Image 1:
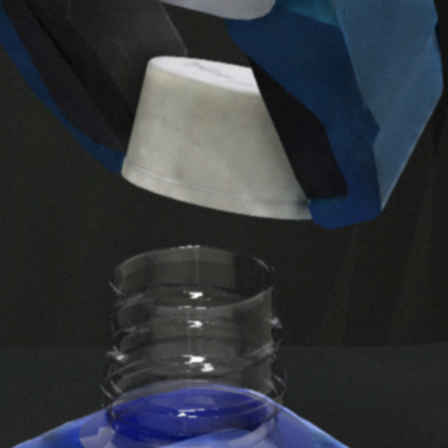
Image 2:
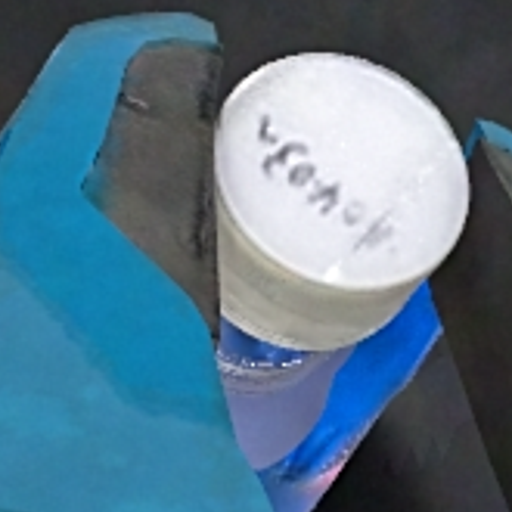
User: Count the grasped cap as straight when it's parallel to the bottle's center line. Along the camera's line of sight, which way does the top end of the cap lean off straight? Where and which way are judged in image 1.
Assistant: Away from the camera
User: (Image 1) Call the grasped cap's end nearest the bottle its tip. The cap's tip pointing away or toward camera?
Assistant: toward
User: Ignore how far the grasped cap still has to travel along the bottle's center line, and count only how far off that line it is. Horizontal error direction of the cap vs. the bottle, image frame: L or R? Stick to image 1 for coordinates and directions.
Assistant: R
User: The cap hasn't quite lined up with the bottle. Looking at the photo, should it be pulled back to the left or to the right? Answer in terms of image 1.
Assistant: It should be pulled back to the left.
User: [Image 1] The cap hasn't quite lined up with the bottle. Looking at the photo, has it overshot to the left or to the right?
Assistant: It has overshot to the right.
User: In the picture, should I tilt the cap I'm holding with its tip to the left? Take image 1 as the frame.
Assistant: No
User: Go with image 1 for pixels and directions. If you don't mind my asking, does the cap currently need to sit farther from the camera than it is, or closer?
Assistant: closer
